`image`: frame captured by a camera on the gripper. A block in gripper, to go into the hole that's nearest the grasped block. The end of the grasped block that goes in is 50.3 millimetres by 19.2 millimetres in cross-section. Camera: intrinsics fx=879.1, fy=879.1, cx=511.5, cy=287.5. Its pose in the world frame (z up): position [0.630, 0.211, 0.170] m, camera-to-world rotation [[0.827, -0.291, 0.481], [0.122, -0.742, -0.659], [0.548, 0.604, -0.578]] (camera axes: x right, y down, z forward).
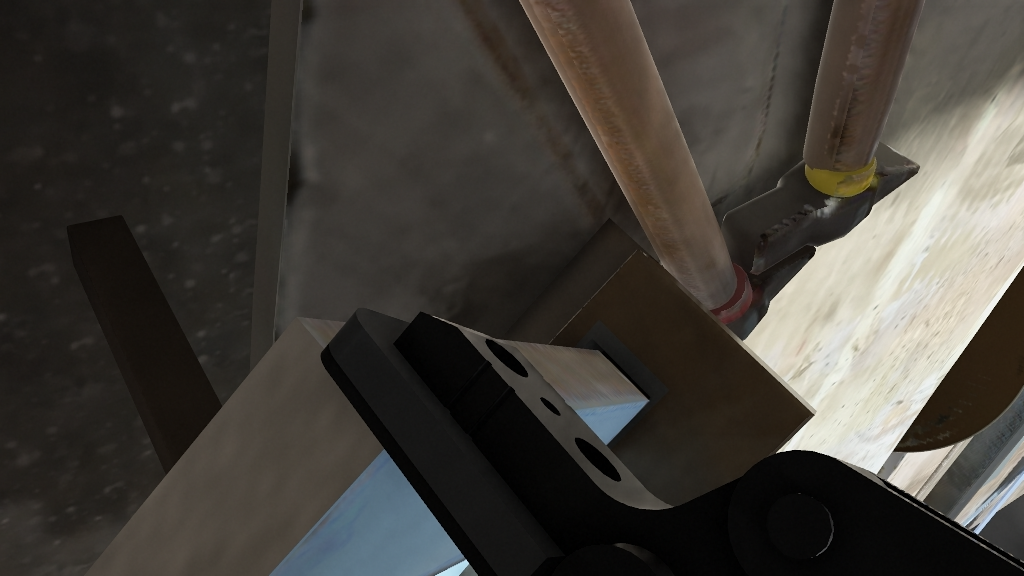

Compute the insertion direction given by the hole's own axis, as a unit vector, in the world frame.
[0.70, -0.65, -0.29]
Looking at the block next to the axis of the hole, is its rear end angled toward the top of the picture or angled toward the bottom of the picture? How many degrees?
0°
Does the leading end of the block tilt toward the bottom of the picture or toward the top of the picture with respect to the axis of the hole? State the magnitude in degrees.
0°
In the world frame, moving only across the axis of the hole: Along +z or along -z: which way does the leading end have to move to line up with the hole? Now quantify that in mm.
4 mm -z
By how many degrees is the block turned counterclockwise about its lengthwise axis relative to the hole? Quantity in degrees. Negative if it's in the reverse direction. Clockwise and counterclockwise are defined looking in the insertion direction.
0
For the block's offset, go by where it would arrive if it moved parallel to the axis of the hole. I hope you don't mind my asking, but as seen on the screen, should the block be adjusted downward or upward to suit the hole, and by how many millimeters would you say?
Upward, 2 mm
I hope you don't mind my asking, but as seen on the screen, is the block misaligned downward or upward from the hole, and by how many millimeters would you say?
Downward, 2 mm
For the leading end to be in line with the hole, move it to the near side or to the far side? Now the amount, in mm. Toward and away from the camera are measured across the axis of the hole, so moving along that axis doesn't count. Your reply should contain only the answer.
4 mm to the far side
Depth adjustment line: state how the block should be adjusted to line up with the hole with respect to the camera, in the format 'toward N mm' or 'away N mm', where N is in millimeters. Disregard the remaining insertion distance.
away 4 mm
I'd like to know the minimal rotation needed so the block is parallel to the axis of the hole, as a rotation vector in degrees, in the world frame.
[0, 0, 0]
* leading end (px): (561, 441)
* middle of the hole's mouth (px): (554, 435)
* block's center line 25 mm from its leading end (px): (532, 448)
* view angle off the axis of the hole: 17°
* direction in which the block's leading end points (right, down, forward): [0.34, 0.09, 0.94]
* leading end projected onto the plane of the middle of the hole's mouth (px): (569, 439)
